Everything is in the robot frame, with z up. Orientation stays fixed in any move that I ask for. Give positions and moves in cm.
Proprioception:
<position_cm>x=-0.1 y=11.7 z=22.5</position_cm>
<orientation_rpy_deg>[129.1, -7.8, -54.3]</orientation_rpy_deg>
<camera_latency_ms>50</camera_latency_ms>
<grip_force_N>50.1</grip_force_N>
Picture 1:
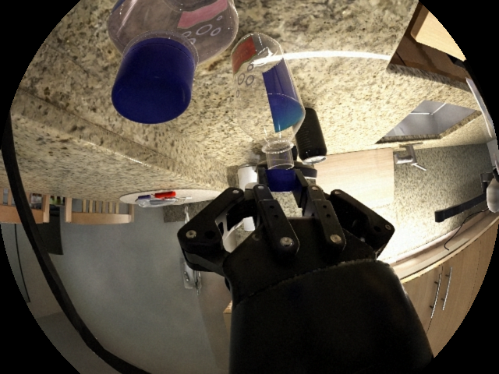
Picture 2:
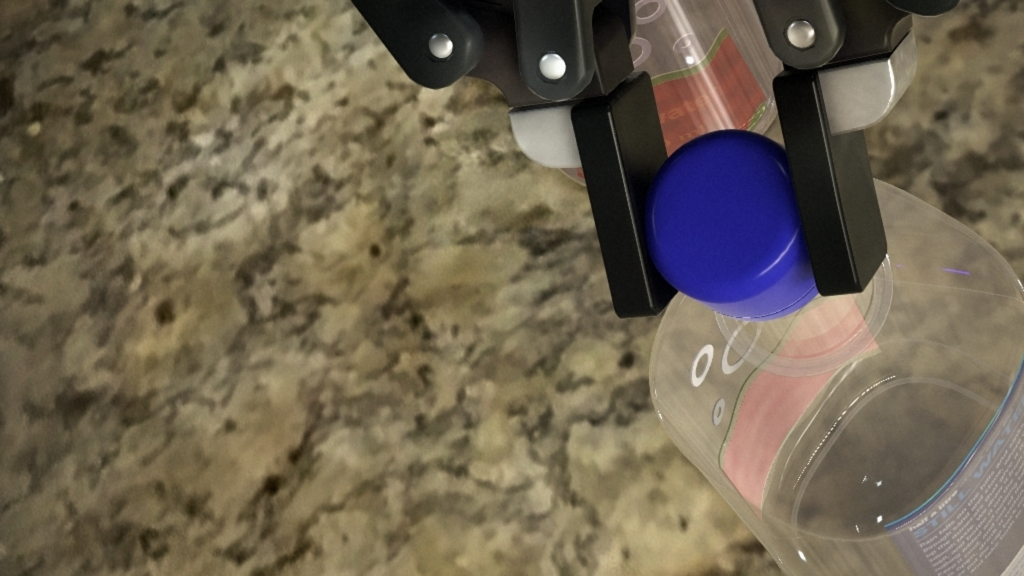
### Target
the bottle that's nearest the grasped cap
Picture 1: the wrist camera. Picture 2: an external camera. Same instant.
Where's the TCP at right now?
x=-0.1 y=11.7 z=22.5
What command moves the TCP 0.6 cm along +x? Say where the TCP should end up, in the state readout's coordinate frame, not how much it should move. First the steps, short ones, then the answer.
Now at x=-0.1 y=11.7 z=22.5
Move by x=0.6 y=0.0 z=0.0
x: -0.1 + 0.6 = 0.5
y: 11.7 + 0.0 = 11.7
z: 22.5 + 0.0 = 22.5
Final answer: x=0.5 y=11.7 z=22.5
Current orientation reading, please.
[129.1, -7.8, -54.3]
